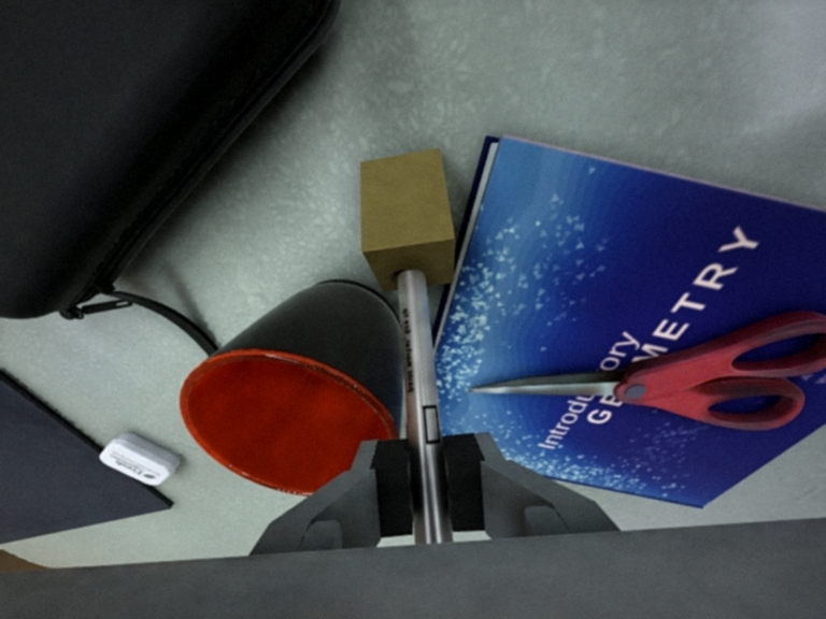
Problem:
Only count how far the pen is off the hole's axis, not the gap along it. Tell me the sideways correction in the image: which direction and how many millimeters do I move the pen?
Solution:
Left, 2 mm

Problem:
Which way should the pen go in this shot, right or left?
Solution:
It should go left.

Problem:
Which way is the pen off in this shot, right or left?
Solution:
It's off to the right.

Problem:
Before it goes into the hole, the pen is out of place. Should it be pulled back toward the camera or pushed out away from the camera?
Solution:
Pushed out
